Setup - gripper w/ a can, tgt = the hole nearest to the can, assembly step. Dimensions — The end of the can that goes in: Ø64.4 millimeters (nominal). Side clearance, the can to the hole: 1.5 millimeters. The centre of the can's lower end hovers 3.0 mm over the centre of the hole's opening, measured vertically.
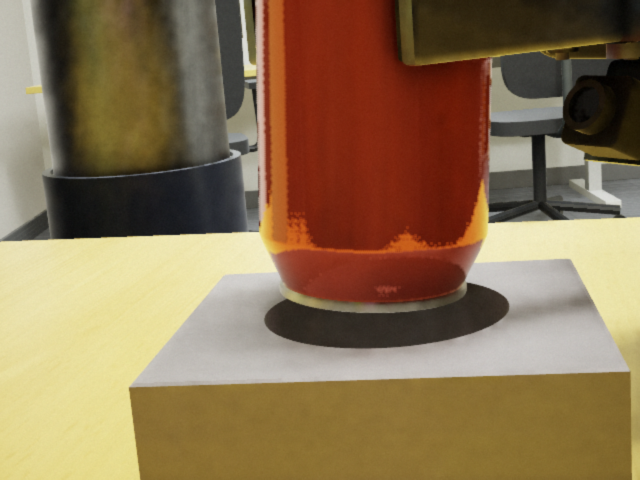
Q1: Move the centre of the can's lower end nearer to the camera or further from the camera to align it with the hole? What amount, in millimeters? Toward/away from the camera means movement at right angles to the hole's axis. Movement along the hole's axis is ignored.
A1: 10.4 mm nearer
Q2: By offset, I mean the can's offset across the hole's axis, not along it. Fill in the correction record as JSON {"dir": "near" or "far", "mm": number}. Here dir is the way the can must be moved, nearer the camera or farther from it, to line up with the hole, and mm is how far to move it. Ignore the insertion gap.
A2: {"dir": "near", "mm": 10.4}
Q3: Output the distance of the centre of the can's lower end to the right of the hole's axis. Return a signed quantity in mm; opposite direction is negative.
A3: -3.3
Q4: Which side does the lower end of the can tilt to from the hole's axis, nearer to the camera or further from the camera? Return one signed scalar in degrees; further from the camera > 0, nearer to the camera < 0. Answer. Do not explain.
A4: -1.6
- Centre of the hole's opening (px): [385, 309]
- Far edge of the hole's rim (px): [382, 278]
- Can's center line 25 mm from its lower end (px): [372, 203]
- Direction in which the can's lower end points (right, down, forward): [0.01, 0.98, 0.18]
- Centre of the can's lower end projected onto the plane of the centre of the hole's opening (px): [373, 299]
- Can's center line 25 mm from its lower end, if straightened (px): [366, 204]
